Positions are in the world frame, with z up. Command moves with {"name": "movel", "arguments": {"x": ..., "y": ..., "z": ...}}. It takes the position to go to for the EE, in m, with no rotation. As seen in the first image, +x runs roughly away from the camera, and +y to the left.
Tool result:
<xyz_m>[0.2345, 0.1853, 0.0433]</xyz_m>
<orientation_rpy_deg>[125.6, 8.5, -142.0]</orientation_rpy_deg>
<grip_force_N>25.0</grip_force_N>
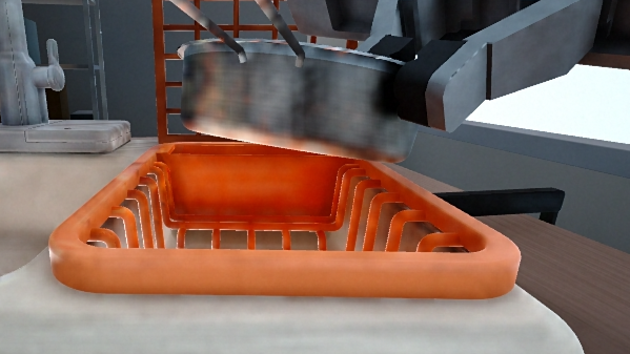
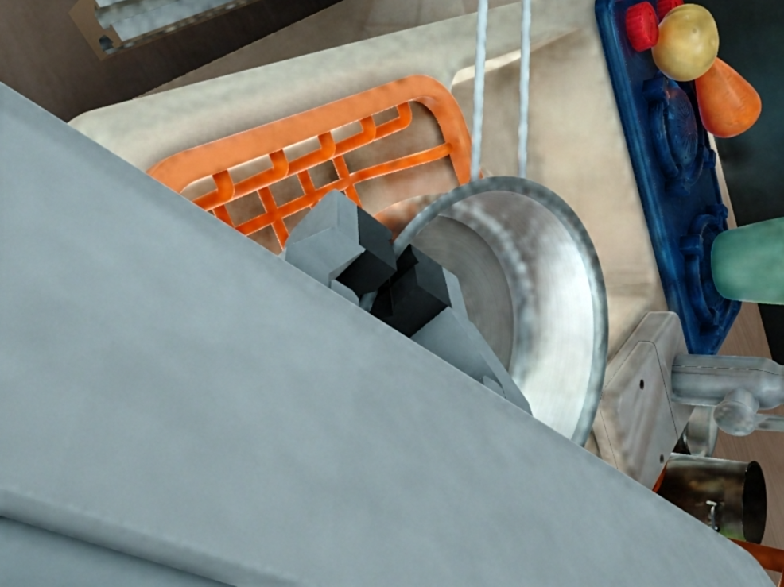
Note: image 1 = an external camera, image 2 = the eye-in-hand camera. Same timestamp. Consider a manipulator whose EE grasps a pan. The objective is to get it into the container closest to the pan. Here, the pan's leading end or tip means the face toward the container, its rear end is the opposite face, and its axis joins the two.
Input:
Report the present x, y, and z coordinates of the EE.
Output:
[0.2345, 0.1853, 0.0433]

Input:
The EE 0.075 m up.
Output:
{"name": "movel", "arguments": {"x": 0.2345, "y": 0.1853, "z": 0.1183}}
